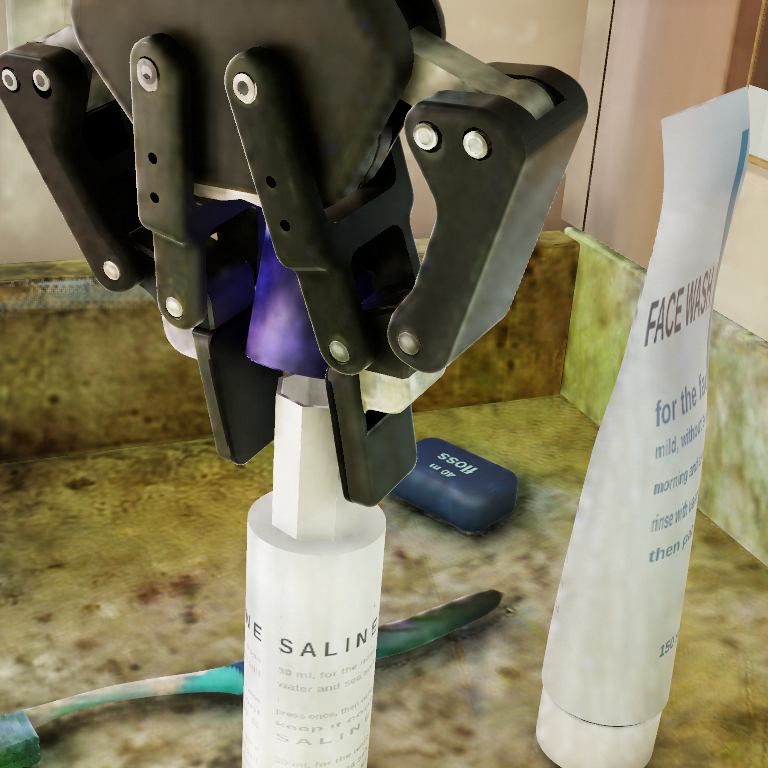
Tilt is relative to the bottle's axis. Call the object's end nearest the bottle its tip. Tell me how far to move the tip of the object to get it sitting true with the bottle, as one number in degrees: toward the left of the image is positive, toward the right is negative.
-6°
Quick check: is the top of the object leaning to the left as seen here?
No.
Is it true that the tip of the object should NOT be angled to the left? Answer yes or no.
yes
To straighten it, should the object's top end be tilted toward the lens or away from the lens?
Toward the lens, 14 degrees.
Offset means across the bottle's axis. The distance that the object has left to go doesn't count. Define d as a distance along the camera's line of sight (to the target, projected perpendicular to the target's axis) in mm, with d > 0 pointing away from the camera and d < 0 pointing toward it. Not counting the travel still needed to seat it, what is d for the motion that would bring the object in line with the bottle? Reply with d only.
1.9
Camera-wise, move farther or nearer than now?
Farther
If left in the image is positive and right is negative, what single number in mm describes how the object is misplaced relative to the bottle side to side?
+1.2 mm
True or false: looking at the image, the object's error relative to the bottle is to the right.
False
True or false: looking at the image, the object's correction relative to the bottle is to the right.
True
